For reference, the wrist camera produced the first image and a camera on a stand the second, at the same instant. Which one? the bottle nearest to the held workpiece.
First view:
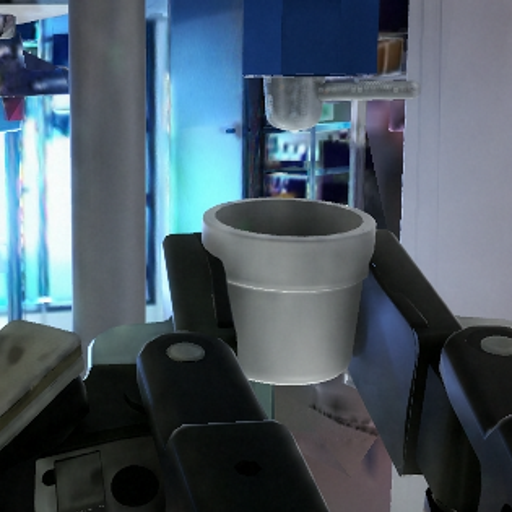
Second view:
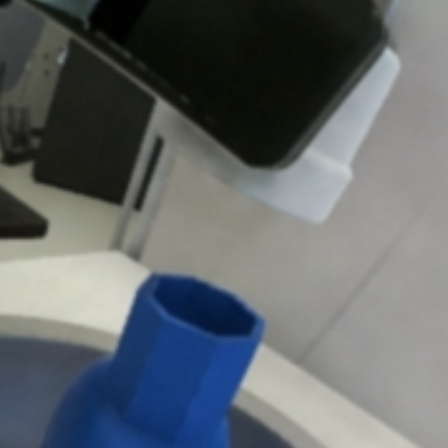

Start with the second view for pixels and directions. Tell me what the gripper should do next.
Tilt the held workpiece's tail end 9 deg left and 3 deg to the far side, pivoting on its leading end. Move the held workpiece 2.3 mm right and 2.4 mm to the far side. Then push it straight on.
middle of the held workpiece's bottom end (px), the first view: (288, 216)
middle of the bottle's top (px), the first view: (308, 76)
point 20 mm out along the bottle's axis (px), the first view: (305, 212)
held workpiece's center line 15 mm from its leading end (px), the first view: (282, 311)
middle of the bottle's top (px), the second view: (204, 305)
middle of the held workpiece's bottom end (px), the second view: (240, 169)
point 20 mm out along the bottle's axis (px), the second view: (255, 177)
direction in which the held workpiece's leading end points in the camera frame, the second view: [-0.45, 0.77, 0.45]
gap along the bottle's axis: 20.5 mm
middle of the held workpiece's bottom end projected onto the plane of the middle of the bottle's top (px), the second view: (187, 304)
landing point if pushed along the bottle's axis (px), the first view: (290, 76)
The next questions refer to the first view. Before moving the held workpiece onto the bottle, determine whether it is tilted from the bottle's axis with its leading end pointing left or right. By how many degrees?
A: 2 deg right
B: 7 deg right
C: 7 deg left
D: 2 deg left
A
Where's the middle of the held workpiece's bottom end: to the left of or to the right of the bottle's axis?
left
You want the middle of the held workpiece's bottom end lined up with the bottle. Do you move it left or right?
right
